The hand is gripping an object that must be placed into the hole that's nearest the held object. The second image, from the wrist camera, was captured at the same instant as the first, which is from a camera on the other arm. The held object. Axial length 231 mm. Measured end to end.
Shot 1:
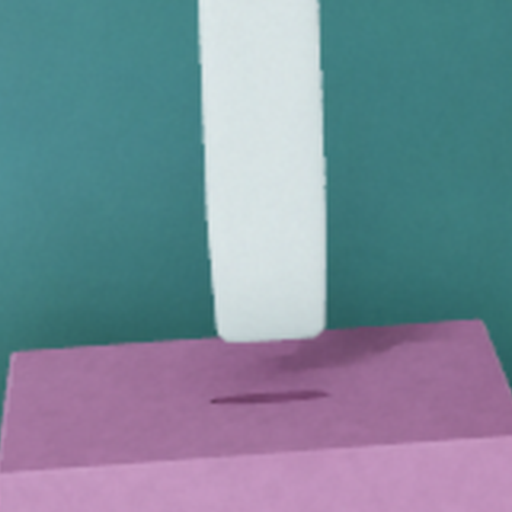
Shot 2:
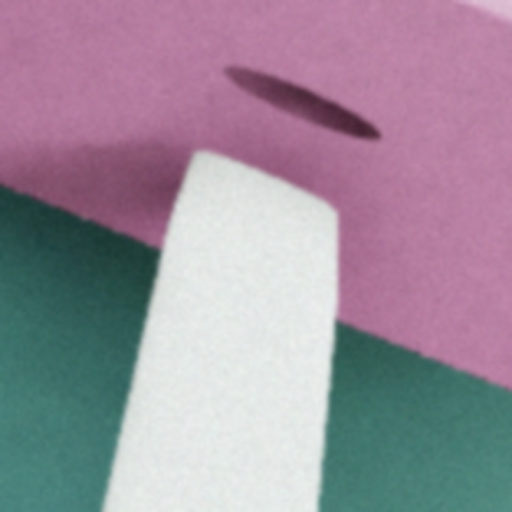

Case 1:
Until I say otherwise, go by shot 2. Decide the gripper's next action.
Shift the object 2.7 mm right and 6.2 mm towards the camera. Then push it straight in.
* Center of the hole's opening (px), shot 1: (270, 397)
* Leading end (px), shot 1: (271, 339)
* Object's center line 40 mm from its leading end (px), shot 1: (261, 96)
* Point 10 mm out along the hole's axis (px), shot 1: (267, 337)
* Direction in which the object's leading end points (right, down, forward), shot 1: [0.04, 0.95, 0.30]
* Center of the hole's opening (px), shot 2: (302, 103)
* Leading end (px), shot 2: (266, 177)
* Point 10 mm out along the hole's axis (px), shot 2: (297, 141)
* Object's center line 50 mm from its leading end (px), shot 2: (231, 413)
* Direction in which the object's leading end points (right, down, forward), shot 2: [0.07, -0.44, 0.89]
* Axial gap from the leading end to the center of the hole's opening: 6.6 mm
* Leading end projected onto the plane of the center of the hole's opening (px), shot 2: (270, 151)
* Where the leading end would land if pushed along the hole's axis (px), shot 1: (273, 377)
